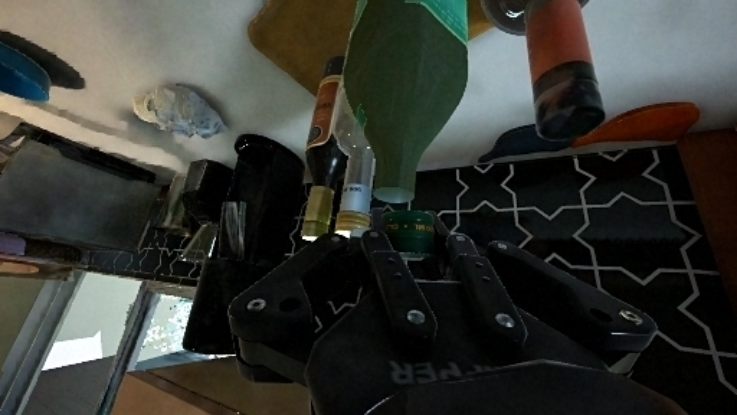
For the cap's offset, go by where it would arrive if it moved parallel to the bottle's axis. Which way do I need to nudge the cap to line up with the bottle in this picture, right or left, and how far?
Left, 9.1 mm
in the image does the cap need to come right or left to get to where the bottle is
left
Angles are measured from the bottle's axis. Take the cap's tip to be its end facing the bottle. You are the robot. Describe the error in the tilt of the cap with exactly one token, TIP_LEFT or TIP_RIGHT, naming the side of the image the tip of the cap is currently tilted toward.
TIP_LEFT
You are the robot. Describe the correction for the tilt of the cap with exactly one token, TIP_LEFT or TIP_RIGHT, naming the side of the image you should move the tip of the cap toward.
TIP_RIGHT
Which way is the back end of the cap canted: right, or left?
It's canted right.
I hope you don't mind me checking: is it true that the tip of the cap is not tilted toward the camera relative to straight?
No
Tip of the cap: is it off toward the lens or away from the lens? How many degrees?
Toward the lens, 4°
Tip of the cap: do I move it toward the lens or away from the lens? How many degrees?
Away from the lens, 4°
